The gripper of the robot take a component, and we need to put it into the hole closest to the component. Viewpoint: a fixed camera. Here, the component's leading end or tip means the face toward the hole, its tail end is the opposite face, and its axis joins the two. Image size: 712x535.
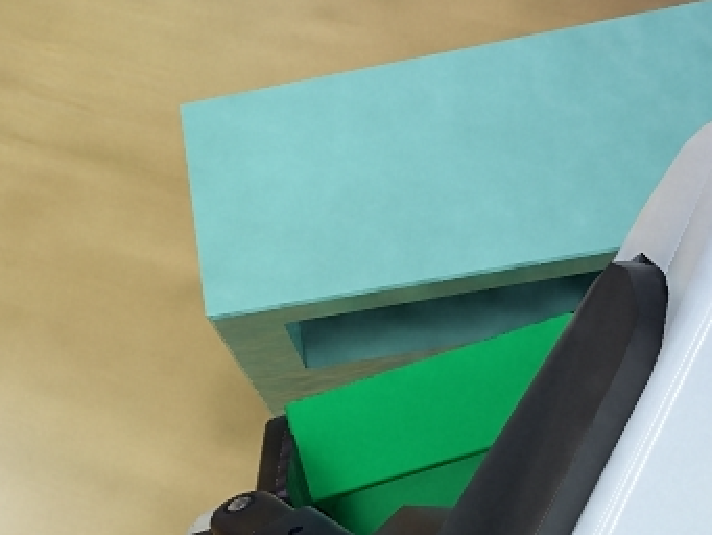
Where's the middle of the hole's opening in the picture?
(464, 319)
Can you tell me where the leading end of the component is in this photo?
(464, 374)
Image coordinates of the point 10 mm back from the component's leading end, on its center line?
(479, 423)
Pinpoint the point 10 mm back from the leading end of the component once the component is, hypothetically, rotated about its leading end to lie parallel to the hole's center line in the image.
(473, 425)
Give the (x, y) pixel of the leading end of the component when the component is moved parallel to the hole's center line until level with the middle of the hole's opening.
(453, 305)
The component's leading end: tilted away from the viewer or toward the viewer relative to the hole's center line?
away
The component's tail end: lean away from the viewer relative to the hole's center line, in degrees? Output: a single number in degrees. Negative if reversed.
-3
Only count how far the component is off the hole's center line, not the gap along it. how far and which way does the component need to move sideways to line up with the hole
1.7 mm right
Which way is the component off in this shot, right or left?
It's off to the left.
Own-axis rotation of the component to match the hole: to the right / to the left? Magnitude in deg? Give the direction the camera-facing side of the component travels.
right, 8 degrees
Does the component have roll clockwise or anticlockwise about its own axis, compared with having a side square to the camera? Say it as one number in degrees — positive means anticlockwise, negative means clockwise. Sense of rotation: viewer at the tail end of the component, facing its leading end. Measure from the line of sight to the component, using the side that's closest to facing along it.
+5
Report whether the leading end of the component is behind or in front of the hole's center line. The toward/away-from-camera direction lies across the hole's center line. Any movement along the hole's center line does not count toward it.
in front
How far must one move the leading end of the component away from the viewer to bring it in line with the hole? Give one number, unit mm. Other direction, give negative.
+10.3
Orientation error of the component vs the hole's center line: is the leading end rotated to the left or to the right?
left
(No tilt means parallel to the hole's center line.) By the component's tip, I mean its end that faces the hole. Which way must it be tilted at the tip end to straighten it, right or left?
right
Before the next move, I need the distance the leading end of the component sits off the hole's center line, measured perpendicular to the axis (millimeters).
10.5 mm
